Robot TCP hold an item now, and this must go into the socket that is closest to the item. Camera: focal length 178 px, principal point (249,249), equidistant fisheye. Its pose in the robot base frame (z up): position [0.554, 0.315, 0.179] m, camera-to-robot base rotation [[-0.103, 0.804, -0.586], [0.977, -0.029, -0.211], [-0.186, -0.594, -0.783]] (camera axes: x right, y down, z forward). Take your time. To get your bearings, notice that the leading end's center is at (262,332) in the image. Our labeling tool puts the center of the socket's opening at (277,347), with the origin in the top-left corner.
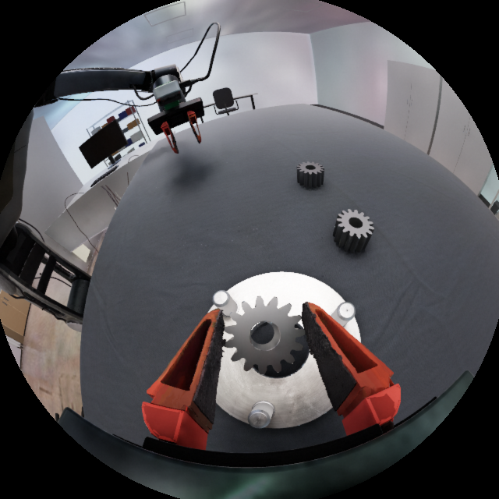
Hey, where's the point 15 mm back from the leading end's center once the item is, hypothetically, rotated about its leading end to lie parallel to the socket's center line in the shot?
(259,328)
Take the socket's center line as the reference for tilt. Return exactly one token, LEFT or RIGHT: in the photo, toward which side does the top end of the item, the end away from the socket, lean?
RIGHT
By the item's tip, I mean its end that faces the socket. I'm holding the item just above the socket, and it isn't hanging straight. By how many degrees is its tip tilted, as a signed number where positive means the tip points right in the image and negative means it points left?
-9°
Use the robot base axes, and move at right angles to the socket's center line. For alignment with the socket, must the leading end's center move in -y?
no
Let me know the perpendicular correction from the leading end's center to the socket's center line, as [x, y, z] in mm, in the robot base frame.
[6.3, 8.7, 0.0]
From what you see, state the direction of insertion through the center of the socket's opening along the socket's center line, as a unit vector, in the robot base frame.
[0.00, 0.00, -1.00]
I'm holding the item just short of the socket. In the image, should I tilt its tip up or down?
Down
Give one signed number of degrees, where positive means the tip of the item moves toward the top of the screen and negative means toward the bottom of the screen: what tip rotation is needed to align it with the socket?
-14
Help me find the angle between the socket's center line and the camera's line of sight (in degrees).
6
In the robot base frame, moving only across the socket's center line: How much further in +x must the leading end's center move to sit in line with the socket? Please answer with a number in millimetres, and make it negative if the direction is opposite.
6
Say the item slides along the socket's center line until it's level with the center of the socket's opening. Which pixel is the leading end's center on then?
(266,339)
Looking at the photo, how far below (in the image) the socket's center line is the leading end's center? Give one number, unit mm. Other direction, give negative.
-7
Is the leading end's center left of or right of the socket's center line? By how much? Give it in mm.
8 mm left
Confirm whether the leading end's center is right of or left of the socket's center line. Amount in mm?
8 mm left
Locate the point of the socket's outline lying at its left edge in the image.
(245,348)
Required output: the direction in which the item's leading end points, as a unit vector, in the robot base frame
[-0.23, -0.19, -0.96]
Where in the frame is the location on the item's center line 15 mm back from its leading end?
(263,334)
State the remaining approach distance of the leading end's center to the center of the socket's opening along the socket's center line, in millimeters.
Unclear when looking along the axis: about 23 to 39 mm. A side view would settle it.
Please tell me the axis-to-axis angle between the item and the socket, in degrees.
17
